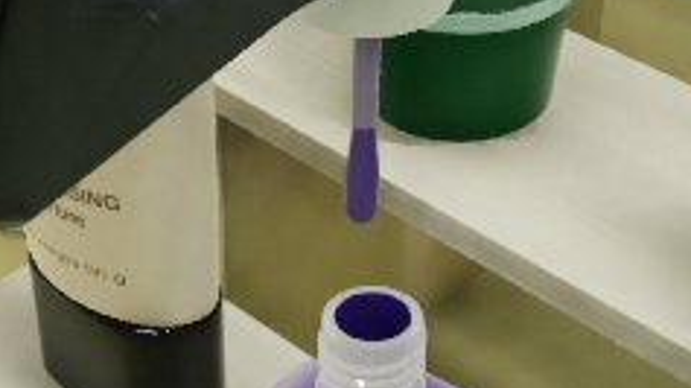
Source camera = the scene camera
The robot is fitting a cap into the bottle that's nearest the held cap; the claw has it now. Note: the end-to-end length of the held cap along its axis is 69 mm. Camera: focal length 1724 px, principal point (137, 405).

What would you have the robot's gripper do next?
It's lined up and straight, so guide it straight in.
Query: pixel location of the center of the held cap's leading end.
(360, 216)
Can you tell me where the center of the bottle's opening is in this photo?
(372, 315)
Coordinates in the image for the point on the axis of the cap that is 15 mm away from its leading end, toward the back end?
(364, 102)
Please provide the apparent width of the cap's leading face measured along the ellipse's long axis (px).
36
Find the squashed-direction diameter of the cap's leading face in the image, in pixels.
21
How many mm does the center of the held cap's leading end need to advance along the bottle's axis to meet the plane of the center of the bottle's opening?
15 mm
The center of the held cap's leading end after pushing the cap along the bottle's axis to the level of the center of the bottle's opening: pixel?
(358, 318)
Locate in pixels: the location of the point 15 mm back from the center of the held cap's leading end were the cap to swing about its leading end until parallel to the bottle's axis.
(363, 104)
